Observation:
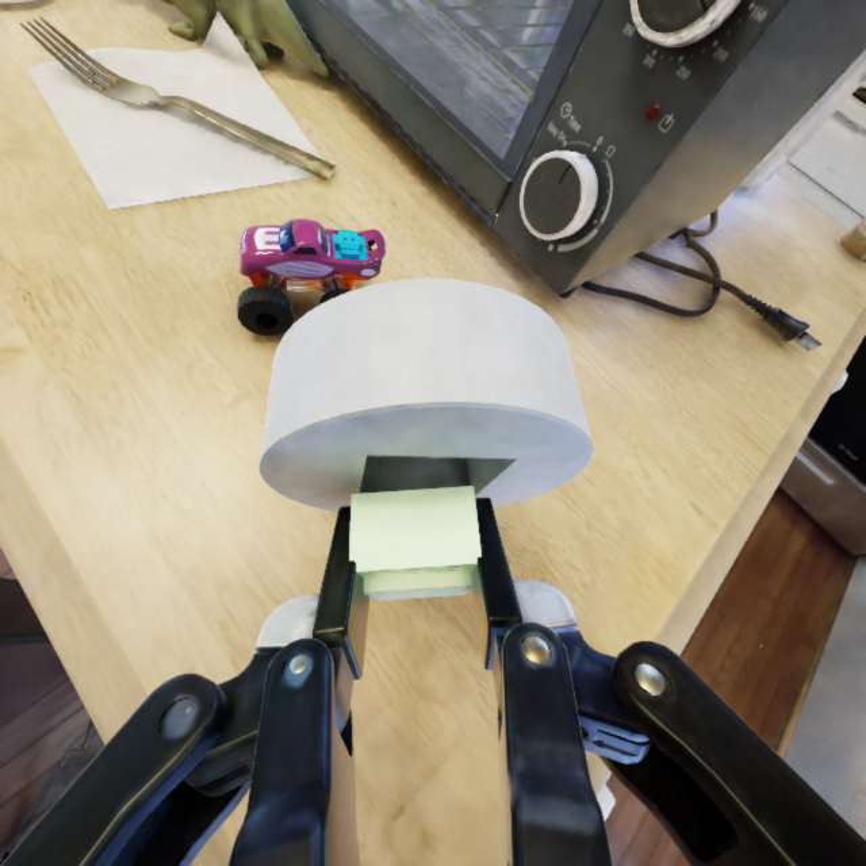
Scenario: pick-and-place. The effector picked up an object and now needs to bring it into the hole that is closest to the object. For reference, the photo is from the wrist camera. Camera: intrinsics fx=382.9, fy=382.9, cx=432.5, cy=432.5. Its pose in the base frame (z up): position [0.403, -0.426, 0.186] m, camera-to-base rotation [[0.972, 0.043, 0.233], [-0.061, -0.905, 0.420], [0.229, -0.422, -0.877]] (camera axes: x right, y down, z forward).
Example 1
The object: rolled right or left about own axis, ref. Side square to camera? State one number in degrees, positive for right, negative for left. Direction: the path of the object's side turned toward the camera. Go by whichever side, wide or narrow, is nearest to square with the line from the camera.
-3

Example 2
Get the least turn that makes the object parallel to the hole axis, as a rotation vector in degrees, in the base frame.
[2, 0, 0]

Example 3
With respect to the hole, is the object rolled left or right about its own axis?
left

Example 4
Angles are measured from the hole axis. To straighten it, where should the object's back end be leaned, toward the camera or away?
It should be leaned away from the camera.

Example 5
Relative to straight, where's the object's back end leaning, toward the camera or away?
It's leaning toward the camera.

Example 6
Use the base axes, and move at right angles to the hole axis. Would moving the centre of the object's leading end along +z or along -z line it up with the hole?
+z

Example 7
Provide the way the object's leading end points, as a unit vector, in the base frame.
[0.01, 1.00, -0.03]

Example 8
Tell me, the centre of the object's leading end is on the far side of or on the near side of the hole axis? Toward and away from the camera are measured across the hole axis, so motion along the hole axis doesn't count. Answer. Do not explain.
far side

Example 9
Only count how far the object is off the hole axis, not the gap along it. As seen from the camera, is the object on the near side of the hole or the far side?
far

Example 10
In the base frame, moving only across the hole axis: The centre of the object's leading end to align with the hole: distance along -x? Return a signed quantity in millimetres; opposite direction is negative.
-2.0
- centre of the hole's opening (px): [429, 481]
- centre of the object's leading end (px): [416, 506]
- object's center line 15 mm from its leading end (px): [418, 559]
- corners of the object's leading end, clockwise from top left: [350, 493], [474, 485], [467, 516], [371, 523]
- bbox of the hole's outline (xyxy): [358, 454, 517, 499]
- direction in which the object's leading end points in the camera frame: [-0.06, -0.89, 0.45]
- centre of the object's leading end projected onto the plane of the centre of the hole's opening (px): [415, 490]
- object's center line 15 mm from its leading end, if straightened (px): [418, 560]
